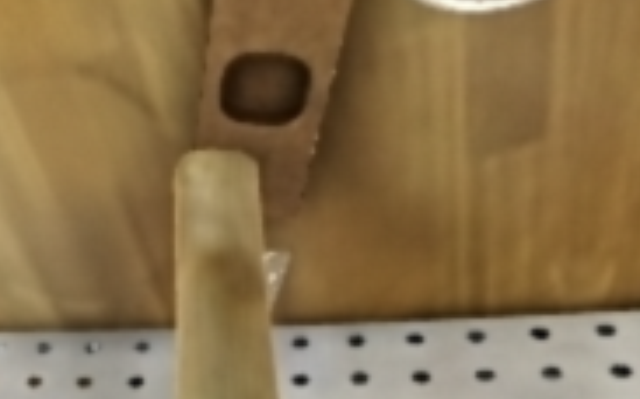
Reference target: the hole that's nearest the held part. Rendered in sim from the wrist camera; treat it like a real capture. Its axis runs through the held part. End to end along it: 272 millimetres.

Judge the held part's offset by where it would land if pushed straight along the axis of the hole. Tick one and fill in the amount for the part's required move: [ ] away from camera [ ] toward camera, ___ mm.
Toward camera, 13.2 mm

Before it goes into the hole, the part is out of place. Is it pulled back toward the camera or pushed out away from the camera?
Pushed out

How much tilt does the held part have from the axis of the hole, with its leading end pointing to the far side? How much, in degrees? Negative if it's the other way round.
-9

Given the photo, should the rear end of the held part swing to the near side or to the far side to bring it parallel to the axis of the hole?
near side
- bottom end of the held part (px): (215, 175)
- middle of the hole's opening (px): (264, 90)
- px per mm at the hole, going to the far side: 3.2

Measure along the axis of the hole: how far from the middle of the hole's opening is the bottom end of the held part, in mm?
Unclear at this size: about 27 to 57 mm. A closer look would help.
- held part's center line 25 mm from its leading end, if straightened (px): (210, 214)
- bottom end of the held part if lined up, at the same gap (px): (262, 133)
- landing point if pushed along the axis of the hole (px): (220, 130)
